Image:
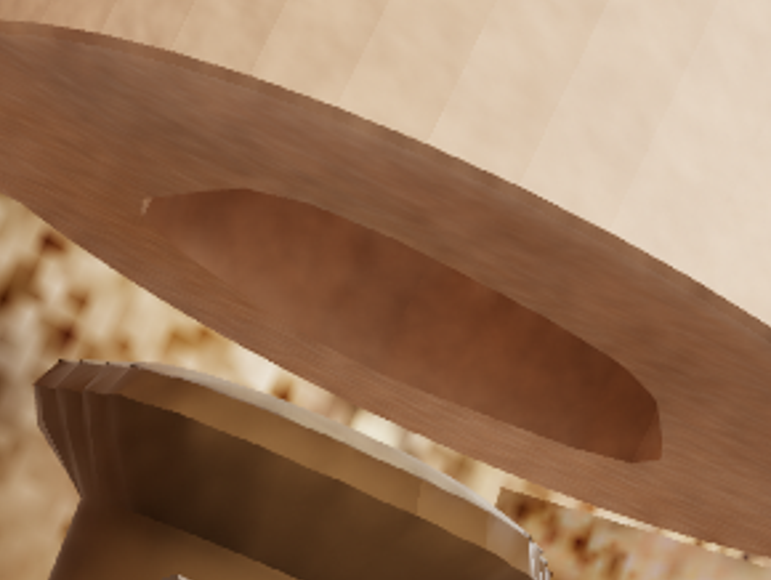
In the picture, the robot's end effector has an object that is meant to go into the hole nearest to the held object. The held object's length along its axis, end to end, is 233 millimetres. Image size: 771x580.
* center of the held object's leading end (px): [324, 429]
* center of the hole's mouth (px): [406, 326]
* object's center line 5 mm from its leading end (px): [303, 479]
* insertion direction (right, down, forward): [0.45, -0.89, 0.11]
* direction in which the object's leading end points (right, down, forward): [0.40, -0.91, 0.10]
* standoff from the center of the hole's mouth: 13.6 mm
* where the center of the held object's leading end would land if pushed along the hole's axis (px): [388, 299]

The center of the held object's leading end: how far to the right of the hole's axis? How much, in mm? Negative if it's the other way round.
-2.6

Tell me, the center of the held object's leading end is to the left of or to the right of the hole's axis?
left

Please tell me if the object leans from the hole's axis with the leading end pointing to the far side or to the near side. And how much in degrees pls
near side, 1°

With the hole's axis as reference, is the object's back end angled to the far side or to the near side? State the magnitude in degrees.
far side, 1°

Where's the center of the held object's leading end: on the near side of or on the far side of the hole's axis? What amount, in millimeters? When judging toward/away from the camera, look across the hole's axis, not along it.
near side, 7.1 mm

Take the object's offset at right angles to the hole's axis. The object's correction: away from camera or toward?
Away from the camera.

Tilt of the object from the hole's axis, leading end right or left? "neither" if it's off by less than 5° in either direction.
neither
